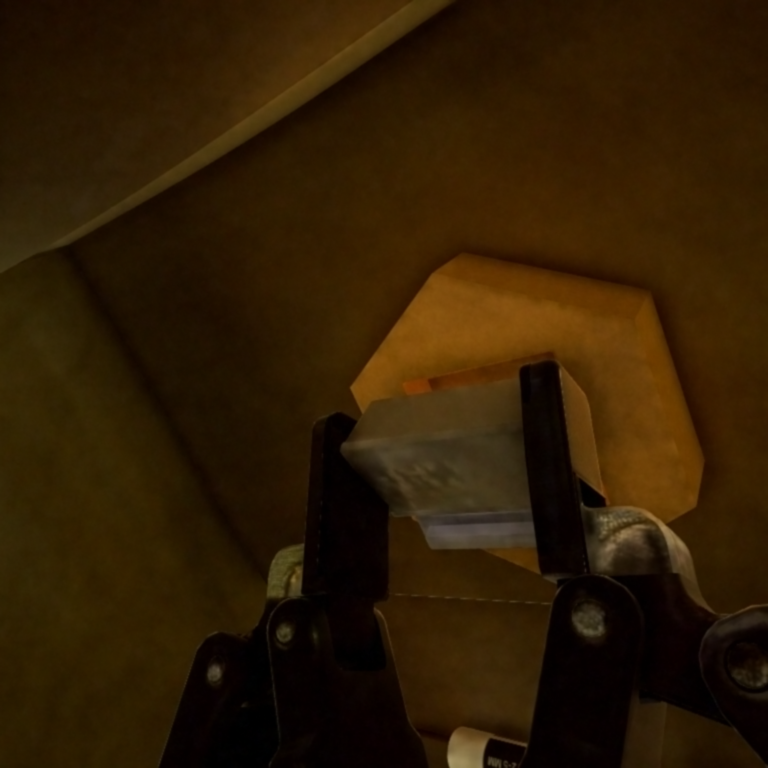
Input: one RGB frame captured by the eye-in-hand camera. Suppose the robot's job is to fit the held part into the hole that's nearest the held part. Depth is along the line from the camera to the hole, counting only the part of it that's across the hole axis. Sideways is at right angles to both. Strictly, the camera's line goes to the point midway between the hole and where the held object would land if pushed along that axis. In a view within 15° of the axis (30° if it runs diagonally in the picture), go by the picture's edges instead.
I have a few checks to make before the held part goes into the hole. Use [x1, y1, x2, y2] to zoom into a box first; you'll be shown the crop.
[260, 240, 650, 630]
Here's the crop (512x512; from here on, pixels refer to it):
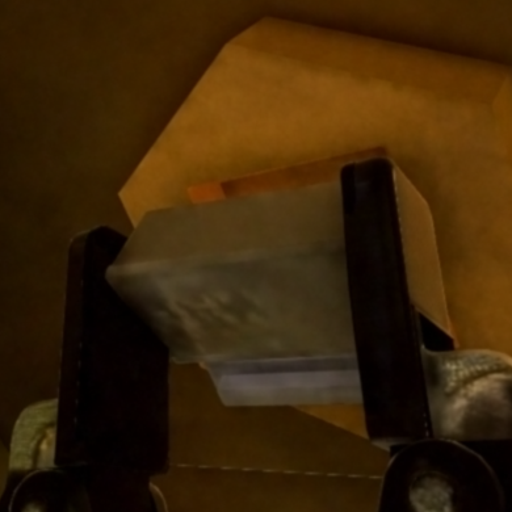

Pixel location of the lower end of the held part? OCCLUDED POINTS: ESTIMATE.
(291, 289)

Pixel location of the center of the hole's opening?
(315, 263)

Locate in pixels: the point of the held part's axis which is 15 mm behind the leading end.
(272, 347)

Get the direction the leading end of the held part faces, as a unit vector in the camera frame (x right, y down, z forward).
[0.33, -0.53, 0.78]

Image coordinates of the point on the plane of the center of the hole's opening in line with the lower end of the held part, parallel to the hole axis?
(324, 243)

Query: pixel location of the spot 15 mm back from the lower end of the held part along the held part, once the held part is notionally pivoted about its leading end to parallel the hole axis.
(257, 338)

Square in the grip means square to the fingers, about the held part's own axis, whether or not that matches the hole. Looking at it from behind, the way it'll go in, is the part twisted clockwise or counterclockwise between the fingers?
clockwise

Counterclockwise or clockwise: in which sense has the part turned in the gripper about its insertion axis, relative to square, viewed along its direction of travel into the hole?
Clockwise

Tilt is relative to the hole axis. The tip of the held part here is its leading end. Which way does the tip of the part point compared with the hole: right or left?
Left

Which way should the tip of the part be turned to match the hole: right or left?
Right

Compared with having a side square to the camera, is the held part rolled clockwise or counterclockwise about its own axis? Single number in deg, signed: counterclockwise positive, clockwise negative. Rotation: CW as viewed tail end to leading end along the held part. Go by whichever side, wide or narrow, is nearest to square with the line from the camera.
31

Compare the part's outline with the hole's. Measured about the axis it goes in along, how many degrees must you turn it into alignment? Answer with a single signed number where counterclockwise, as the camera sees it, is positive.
+6 degrees

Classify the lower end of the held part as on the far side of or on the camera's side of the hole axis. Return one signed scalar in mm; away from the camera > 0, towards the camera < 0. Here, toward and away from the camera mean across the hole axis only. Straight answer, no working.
-5.4
